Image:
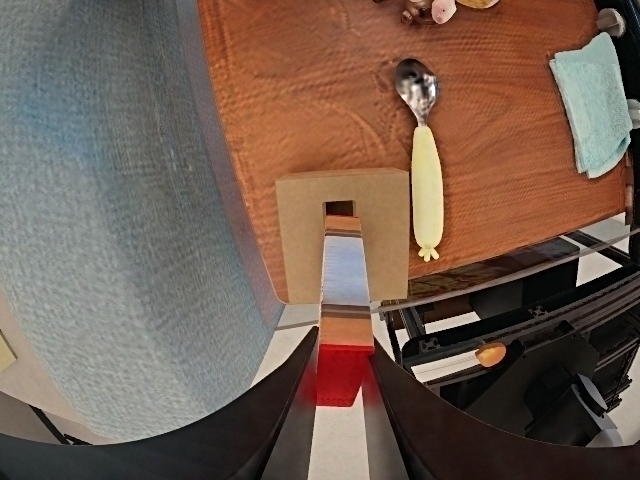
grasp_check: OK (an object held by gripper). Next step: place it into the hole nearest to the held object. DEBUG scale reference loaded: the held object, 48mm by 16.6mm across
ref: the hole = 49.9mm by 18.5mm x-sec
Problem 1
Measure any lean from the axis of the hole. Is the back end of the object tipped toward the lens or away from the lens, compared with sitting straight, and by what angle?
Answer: Away from the lens, 19°
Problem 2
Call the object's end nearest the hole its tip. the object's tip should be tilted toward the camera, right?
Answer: no
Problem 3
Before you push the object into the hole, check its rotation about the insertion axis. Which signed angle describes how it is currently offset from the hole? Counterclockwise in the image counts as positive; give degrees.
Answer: -8°
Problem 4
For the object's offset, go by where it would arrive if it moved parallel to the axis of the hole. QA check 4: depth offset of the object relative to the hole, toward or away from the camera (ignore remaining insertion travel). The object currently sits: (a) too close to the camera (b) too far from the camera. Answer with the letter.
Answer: b
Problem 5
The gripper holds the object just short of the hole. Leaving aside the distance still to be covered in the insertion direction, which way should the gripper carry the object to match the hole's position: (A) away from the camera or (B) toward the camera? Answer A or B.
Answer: B
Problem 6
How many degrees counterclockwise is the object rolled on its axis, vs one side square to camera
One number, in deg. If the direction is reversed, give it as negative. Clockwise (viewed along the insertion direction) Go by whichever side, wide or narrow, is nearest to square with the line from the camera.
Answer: -6
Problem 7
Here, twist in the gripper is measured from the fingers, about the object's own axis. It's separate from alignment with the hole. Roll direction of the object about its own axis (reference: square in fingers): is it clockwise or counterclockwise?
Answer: clockwise
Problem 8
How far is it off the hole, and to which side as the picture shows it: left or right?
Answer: 2 mm to the left
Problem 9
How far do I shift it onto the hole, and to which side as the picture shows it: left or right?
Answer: 2 mm to the right
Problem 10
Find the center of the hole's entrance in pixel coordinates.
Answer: (341, 244)
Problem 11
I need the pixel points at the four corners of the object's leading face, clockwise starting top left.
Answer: (325, 213), (359, 216), (348, 285), (320, 283)
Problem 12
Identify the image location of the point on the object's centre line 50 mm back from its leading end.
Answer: (339, 329)
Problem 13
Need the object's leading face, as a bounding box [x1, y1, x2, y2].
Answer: [320, 213, 359, 285]
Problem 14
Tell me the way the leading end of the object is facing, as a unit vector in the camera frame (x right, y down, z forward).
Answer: [0.04, -0.59, 0.81]
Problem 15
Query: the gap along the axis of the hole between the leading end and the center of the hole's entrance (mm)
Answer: 10 mm
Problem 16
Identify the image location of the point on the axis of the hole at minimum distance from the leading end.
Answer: (341, 250)
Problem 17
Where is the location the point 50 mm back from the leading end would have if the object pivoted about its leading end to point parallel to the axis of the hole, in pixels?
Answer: (339, 298)
